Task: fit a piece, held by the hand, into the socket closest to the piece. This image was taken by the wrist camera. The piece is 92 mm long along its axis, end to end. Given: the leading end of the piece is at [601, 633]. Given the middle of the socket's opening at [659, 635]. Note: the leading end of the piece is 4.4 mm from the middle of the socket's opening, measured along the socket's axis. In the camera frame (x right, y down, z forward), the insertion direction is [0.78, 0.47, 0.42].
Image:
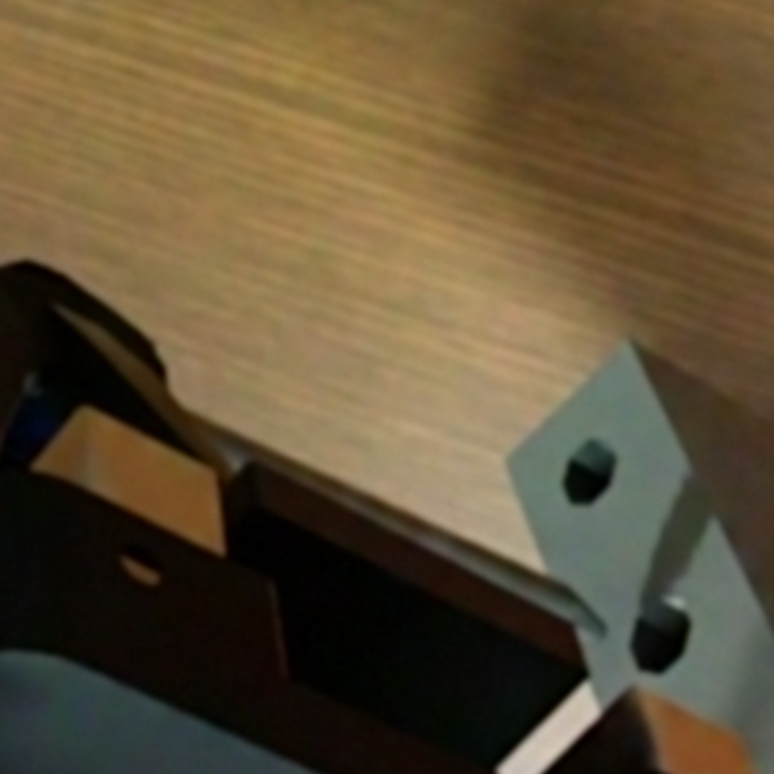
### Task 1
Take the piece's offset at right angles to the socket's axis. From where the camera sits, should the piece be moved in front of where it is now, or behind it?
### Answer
in front
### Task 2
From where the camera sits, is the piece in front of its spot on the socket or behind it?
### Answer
behind
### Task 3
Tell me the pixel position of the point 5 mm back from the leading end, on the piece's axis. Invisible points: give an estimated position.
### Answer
[569, 618]
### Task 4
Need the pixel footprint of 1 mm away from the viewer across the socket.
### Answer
6.3
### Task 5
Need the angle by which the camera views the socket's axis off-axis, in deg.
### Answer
47
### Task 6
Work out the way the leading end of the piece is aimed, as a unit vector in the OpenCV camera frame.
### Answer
[0.81, 0.44, 0.38]
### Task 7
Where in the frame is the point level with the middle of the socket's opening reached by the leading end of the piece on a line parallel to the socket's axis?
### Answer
[627, 646]
